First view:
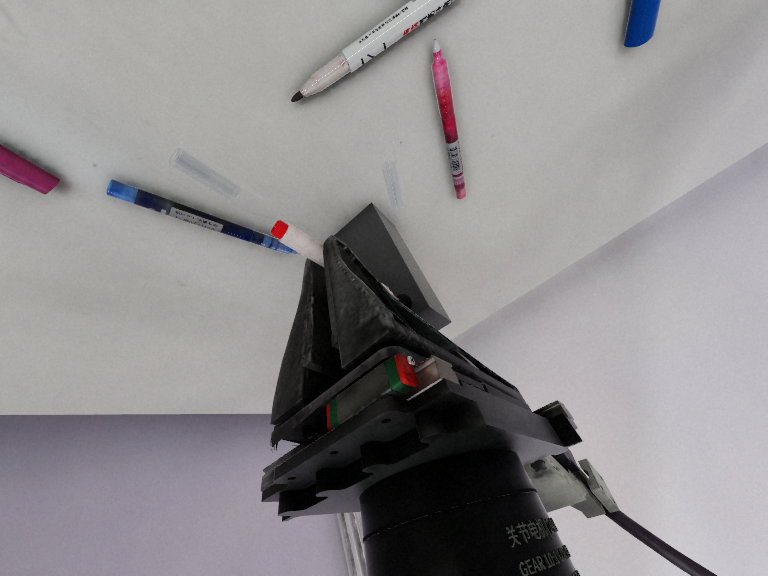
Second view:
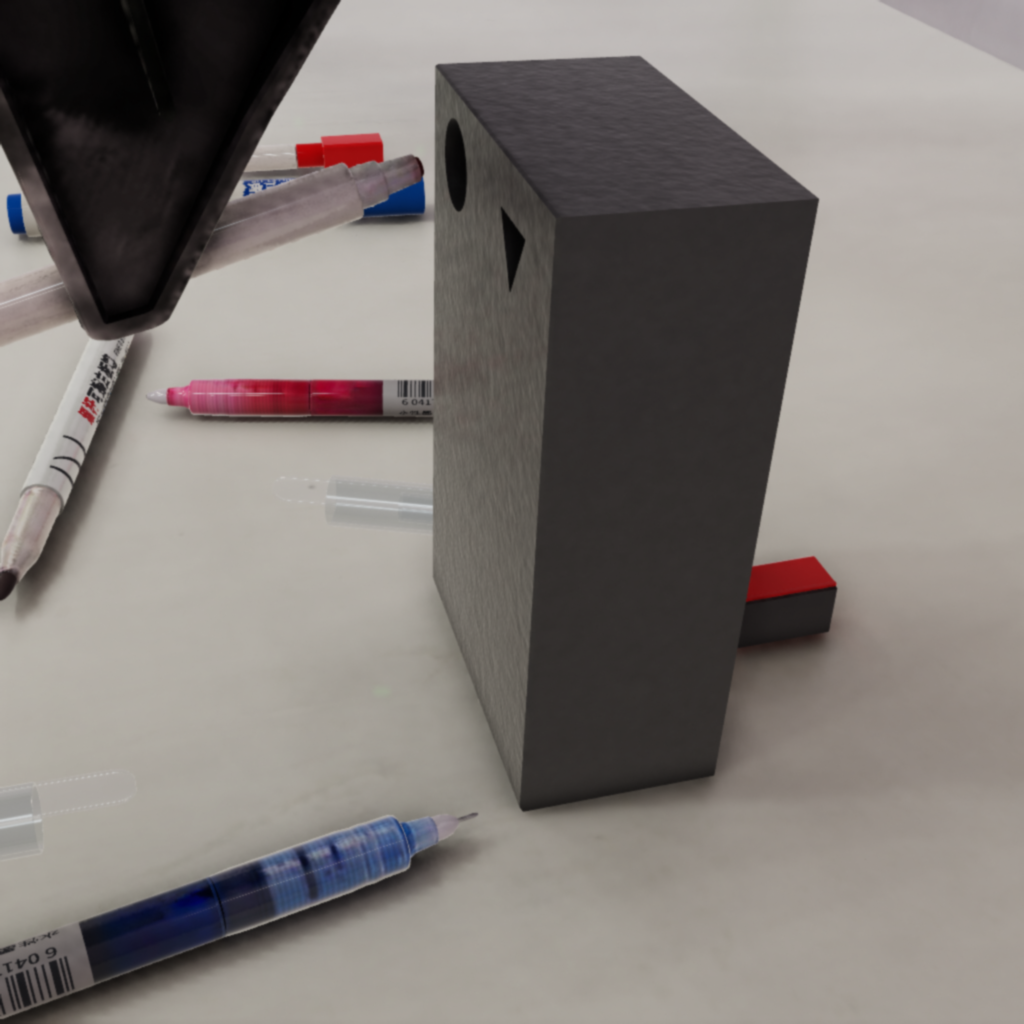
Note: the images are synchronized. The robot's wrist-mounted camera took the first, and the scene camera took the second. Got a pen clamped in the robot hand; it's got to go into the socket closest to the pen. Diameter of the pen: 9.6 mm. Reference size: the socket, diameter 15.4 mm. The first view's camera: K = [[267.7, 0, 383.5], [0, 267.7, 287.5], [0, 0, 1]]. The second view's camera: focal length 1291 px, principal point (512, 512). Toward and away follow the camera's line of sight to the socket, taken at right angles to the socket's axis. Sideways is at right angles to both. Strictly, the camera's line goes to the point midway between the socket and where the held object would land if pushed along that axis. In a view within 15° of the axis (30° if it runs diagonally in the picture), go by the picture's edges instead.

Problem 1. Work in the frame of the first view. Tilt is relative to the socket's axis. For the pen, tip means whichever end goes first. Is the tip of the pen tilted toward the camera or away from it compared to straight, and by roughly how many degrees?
Toward the camera, 15.1°
